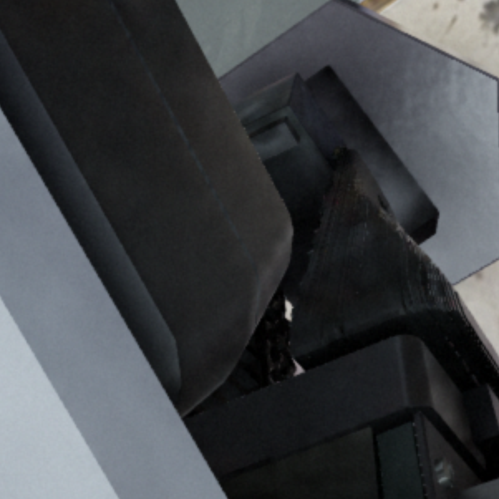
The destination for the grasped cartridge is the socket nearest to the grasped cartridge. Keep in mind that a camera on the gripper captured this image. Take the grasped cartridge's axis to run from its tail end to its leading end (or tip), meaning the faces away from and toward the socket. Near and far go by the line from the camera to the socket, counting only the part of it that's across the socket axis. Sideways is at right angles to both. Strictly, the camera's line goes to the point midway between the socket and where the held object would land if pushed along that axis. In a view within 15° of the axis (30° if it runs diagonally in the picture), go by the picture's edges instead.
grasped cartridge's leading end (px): (307, 177)
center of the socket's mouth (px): (347, 175)
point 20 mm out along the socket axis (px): (336, 199)
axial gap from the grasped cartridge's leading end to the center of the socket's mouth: 8 mm
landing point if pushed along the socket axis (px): (313, 168)
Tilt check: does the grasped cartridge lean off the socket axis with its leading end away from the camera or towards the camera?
towards
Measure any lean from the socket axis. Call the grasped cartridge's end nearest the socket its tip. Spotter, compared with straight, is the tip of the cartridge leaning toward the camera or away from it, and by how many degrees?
Toward the camera, 10°
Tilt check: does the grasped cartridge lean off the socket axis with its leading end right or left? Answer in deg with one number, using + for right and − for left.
-13
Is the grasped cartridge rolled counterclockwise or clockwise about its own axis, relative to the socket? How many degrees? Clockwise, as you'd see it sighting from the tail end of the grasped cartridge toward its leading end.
clockwise, 8 degrees
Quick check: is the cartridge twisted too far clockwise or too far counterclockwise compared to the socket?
clockwise
